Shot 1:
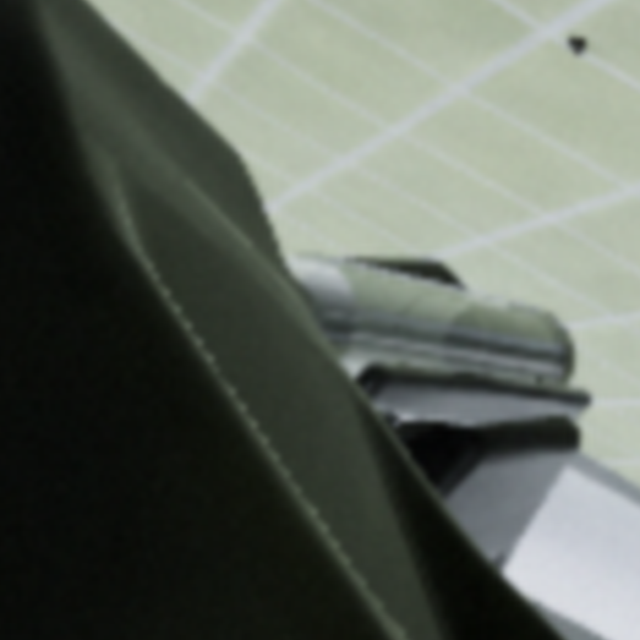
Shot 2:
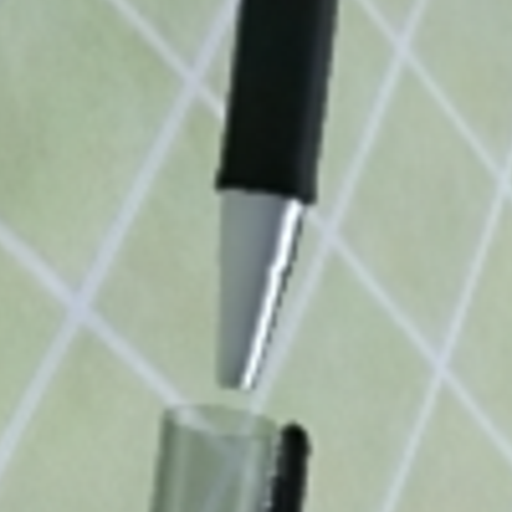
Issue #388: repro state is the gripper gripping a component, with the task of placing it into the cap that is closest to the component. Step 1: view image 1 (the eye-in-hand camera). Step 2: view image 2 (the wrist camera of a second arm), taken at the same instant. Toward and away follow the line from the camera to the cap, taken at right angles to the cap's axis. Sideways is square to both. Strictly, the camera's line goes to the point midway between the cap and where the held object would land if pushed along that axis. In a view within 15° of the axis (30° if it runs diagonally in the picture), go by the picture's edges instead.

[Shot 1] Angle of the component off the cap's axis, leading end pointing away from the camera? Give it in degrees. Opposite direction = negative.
+10
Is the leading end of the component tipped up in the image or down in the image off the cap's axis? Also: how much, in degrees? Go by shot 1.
Down, 4 degrees
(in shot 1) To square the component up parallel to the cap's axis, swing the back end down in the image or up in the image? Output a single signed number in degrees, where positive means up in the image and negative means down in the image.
-4
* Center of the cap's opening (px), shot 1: (302, 317)
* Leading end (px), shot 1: (305, 316)
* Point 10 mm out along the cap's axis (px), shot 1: (229, 304)
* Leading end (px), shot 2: (234, 388)
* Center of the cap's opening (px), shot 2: (221, 420)
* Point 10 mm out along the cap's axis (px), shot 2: (236, 296)
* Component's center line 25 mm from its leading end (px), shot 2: (279, 81)
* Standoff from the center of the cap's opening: 2.4 mm
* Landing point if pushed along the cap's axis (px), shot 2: (230, 417)
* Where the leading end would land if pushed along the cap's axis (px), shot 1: (321, 319)
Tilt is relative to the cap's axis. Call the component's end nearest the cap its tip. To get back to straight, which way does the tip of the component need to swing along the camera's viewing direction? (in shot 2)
Away from the camera
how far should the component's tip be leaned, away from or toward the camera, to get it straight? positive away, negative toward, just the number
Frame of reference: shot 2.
+11°
